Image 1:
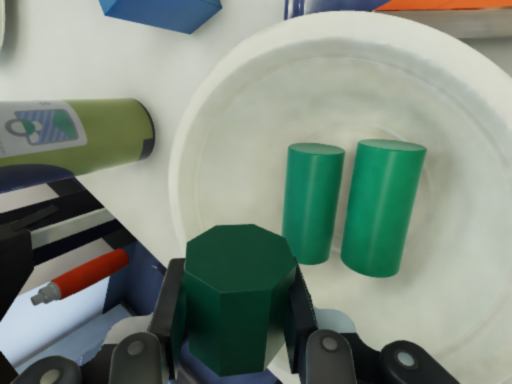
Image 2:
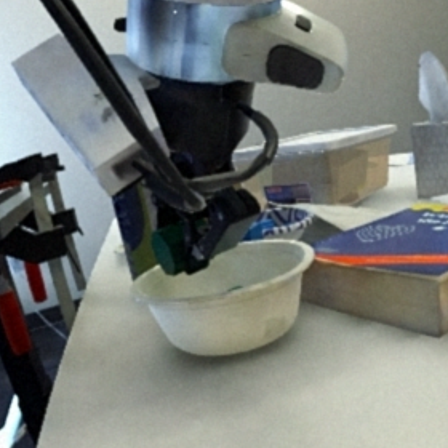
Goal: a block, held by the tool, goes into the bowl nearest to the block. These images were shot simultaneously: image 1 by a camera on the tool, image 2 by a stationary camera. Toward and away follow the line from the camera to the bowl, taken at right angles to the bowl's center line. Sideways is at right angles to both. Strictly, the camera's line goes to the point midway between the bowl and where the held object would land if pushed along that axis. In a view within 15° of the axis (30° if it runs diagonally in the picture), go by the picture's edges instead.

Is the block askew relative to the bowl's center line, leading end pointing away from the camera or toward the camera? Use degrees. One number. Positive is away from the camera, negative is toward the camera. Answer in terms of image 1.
-6
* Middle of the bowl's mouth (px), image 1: (307, 234)
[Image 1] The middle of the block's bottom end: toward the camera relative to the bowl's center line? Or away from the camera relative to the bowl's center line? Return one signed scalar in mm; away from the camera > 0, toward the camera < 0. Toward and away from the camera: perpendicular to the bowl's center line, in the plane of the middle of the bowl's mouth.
24.6
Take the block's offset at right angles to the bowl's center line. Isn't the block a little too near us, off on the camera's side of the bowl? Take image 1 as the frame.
No
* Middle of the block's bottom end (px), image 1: (265, 269)
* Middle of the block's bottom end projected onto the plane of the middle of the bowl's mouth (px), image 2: (191, 271)
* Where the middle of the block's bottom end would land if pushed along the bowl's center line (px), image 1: (271, 264)
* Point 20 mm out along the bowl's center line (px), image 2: (215, 243)
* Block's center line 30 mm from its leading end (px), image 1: (218, 312)
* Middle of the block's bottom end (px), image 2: (190, 266)
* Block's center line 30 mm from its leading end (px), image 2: (179, 232)
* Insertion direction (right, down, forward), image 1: [0.52, -0.27, 0.81]
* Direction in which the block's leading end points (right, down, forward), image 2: [0.28, 0.88, 0.39]
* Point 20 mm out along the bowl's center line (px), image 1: (285, 256)
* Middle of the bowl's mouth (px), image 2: (220, 266)
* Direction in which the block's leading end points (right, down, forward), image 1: [0.59, -0.32, 0.74]
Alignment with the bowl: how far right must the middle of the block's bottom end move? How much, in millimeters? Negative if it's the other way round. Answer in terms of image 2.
24.3
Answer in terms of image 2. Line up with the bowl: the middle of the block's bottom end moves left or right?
Right
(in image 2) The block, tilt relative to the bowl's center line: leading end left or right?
Right
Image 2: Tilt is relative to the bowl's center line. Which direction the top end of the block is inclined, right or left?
It is inclined to the left.
